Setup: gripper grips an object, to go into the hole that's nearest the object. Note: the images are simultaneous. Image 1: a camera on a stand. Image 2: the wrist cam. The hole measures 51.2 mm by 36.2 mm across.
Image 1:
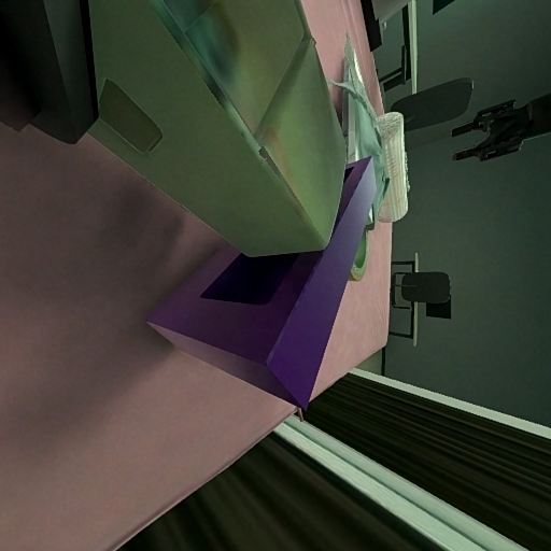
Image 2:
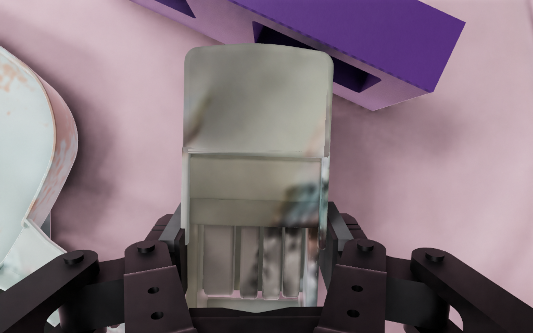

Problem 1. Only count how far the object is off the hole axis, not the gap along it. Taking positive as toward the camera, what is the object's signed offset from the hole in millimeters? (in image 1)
-6.3 mm
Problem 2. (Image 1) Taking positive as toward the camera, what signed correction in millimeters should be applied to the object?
+6.3 mm
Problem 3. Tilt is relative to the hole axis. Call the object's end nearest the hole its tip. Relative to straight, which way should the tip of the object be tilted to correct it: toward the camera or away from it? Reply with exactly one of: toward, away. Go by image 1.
toward
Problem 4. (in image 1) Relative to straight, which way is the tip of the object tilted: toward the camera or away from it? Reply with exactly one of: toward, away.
away
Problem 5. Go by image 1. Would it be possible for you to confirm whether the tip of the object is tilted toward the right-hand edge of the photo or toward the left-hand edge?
It is tilted toward the right-hand edge.
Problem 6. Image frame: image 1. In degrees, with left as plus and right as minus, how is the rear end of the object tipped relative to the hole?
+14°
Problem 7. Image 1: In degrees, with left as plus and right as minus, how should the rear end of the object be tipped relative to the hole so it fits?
-14°
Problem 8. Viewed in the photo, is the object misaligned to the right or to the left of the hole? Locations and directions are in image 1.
Right
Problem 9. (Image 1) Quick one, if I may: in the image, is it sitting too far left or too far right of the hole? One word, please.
right
